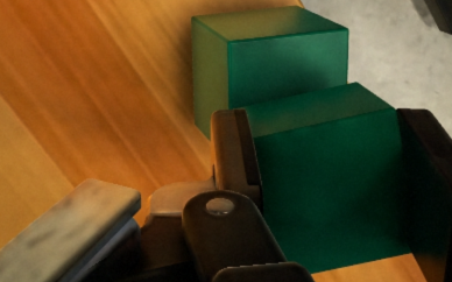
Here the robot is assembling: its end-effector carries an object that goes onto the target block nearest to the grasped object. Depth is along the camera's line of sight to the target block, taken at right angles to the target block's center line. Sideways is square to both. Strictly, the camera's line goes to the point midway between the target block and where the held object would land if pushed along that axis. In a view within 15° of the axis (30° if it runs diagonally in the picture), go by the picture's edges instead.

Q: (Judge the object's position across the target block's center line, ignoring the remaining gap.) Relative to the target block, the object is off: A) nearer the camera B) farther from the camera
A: B
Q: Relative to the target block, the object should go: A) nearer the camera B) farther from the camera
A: A
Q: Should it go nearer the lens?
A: Yes
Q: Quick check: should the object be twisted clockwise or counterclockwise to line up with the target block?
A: clockwise
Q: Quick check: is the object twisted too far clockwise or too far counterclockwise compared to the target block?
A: counterclockwise
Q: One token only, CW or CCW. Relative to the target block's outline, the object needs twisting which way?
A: CW
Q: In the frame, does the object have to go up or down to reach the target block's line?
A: It has to go up in the frame.
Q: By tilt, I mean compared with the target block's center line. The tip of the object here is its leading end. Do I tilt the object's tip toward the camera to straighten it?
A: Yes.
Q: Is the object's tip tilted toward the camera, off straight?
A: No.
